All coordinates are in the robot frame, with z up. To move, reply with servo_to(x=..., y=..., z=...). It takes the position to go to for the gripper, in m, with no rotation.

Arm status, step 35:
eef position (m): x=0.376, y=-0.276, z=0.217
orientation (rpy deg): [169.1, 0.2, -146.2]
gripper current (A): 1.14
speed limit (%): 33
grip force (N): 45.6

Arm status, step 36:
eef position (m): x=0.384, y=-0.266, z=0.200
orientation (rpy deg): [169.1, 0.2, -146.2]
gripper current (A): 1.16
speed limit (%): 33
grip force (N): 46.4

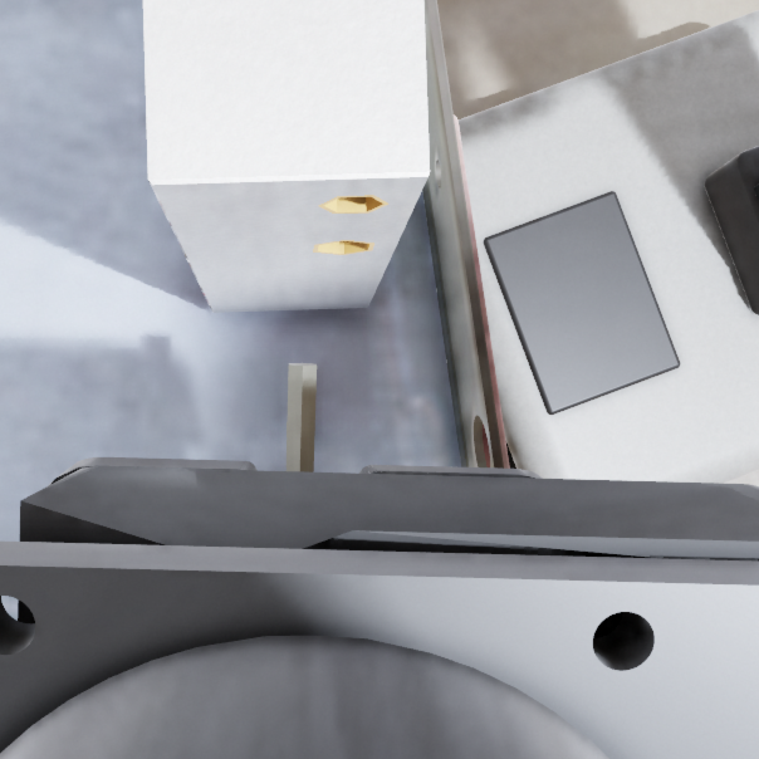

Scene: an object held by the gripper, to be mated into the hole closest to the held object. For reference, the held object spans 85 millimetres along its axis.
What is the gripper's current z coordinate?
0.200
